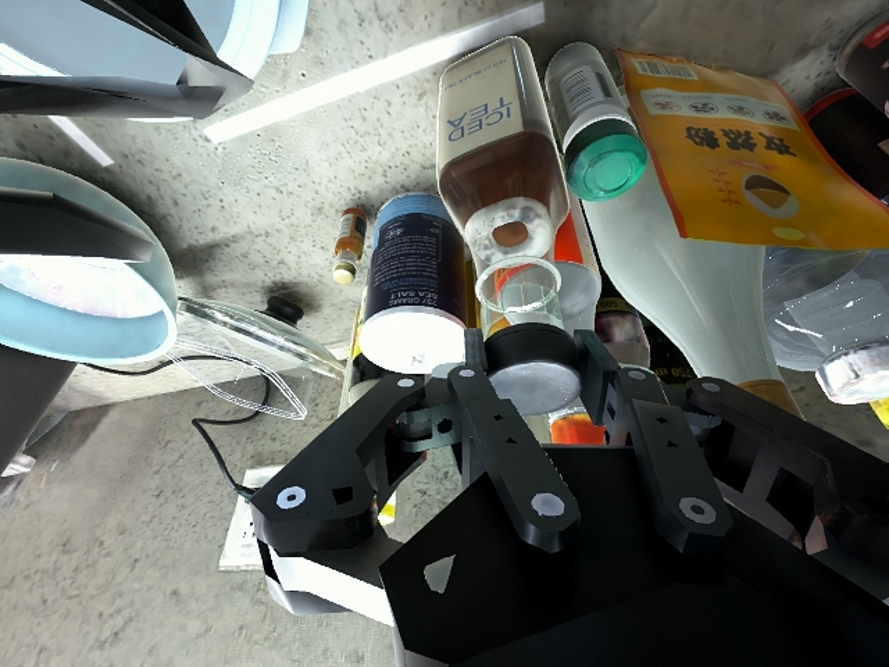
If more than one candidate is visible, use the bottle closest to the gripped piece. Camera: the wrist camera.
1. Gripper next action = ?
Swing the gripped piece's back end 8° away from the camera, pivoting on its leading end. Then push it straight on.

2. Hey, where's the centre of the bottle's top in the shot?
(523, 335)

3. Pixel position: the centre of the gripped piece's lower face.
(526, 355)

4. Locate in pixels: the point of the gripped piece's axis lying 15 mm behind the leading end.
(530, 385)

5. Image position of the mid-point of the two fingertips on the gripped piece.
(525, 350)

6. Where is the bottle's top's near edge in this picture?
(519, 310)

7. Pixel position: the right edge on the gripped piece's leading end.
(576, 348)

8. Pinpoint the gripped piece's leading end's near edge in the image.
(522, 321)

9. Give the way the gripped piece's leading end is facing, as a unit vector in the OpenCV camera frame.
[0.03, -0.73, 0.68]

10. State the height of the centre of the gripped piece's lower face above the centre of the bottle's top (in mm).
10.0 mm

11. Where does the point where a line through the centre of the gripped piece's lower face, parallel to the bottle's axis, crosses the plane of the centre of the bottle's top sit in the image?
(524, 335)
